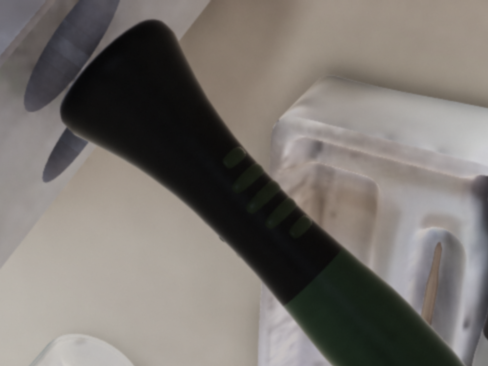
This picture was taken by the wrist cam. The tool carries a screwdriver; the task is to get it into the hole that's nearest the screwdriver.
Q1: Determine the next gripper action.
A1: Tilt the screwdriver's tail end 9 degrees up in the image, pivoting on its leading end. Move the screwdriver 5.7 mm closer to the camera. Then slide it straight in.
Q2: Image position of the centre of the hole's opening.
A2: (74, 44)
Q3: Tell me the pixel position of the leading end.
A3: (102, 61)
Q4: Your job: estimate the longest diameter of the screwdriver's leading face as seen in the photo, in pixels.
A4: 138 px
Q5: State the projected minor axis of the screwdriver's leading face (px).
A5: 34 px
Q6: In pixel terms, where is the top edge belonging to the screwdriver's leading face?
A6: (151, 12)
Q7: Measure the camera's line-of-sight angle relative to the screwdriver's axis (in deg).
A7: 77 degrees
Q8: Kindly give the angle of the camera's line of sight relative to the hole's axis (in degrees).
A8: 76 degrees
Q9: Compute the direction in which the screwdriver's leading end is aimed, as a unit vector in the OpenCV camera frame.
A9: [-0.69, -0.70, -0.20]
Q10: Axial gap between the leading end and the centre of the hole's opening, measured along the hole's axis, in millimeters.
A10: 2.4 mm
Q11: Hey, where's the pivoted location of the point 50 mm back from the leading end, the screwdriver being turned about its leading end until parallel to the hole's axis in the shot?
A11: (418, 297)
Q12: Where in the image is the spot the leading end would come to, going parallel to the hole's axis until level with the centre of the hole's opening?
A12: (86, 49)
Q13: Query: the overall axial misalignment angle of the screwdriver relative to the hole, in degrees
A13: 9 degrees
